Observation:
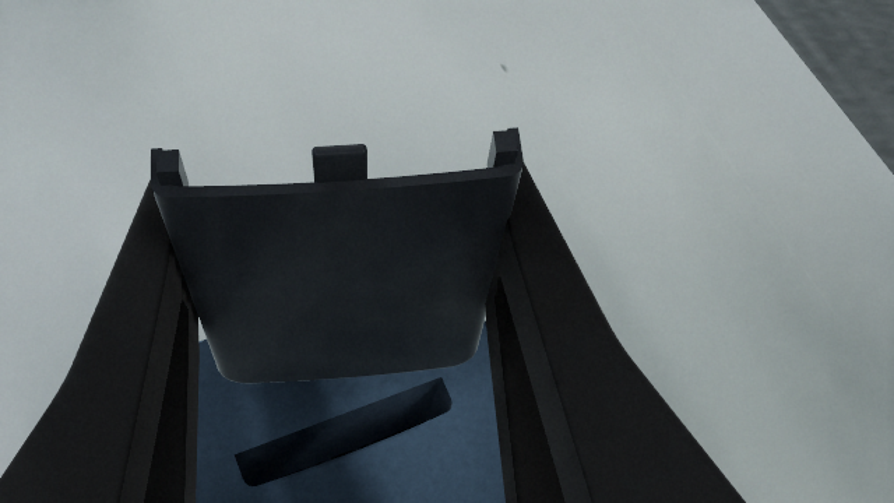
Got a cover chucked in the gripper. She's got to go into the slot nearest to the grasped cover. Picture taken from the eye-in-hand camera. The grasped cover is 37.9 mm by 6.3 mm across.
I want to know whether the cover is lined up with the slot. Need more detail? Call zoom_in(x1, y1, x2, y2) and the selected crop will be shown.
zoom_in(190, 23, 670, 503)
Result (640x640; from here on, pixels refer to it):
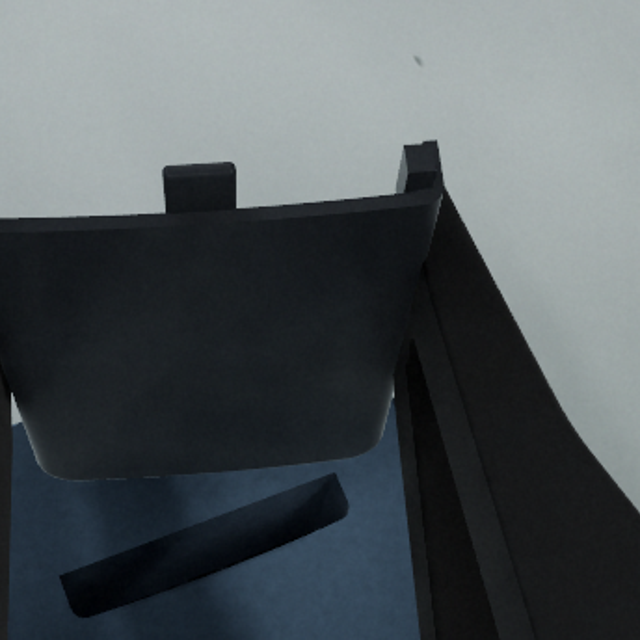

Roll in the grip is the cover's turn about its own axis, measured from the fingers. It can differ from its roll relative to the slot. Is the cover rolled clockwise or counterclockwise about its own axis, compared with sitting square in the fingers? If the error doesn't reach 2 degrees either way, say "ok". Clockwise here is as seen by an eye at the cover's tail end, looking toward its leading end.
ok

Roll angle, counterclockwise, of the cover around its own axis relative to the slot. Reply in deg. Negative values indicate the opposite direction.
-17

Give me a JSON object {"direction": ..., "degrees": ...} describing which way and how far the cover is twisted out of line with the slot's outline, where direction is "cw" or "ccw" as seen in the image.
{"direction": "cw", "degrees": 17}

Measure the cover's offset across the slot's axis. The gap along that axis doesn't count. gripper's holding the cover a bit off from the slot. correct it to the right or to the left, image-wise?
to the right

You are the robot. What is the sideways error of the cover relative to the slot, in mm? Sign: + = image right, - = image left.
-1.2 mm

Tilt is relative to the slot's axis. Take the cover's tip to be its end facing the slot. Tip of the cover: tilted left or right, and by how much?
Right by 3°

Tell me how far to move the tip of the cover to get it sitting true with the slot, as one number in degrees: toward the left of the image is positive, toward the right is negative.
3°

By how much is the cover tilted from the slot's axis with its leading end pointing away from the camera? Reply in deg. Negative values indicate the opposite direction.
0

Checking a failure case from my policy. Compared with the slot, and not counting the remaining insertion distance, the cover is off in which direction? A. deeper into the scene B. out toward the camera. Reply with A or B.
A

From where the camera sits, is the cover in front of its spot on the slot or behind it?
behind

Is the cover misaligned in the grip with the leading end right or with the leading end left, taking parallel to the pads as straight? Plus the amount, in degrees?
Right, 1 degree
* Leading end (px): (212, 450)
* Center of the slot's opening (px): (210, 546)
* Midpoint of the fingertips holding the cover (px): (195, 215)
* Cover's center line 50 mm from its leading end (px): (201, 235)
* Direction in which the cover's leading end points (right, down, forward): [-0.06, 0.44, 0.90]
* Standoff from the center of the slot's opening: 0.0292 m
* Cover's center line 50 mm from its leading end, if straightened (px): (235, 244)
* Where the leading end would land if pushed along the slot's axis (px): (203, 525)
